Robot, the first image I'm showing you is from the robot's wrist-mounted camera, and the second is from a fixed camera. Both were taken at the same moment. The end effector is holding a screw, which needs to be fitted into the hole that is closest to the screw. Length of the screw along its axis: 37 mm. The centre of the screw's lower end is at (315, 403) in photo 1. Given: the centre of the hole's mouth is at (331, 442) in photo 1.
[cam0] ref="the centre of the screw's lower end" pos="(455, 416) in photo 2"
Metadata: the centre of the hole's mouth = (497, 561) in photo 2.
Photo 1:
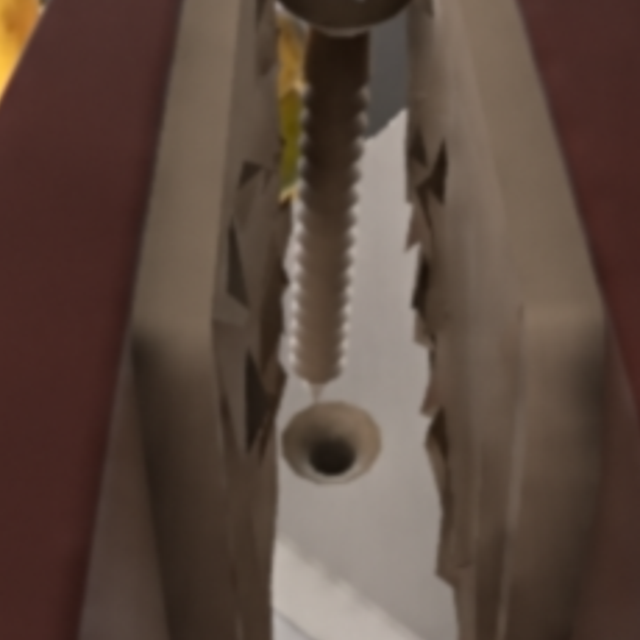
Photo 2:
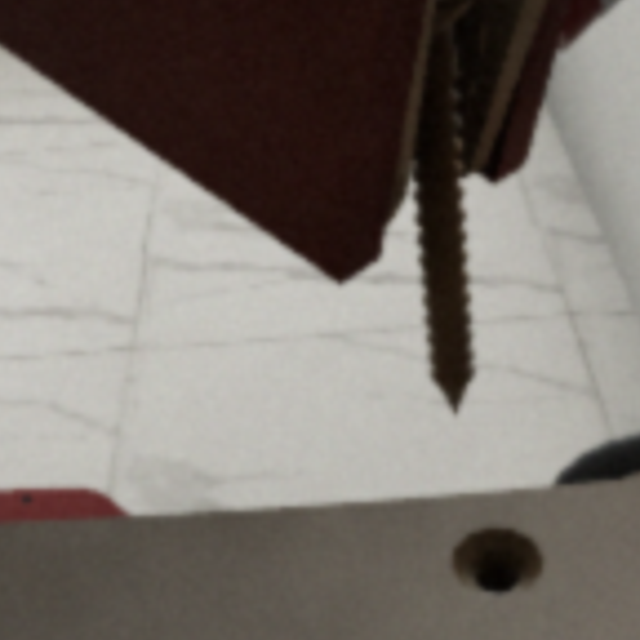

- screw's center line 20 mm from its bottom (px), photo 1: (328, 203)
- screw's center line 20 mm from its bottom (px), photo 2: (439, 207)
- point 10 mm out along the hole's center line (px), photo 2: (501, 477)
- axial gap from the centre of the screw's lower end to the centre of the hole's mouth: 13.0 mm
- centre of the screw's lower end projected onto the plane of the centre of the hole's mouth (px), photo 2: (455, 527)
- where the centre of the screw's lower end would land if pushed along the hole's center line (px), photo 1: (323, 500)
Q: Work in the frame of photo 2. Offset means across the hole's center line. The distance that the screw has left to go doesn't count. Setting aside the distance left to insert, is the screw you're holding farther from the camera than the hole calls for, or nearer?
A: Farther
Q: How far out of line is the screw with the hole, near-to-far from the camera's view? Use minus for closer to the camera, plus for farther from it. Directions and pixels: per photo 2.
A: +3.7 mm
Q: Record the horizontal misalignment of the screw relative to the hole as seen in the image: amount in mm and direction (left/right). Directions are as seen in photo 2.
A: 3.7 mm left
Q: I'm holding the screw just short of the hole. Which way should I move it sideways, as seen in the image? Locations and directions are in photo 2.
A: Right.
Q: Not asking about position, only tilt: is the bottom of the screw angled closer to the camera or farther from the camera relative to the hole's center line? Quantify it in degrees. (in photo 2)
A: 4° farther
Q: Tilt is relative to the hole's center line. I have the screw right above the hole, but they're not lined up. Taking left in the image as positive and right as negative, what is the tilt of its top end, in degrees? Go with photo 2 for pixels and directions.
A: 3°
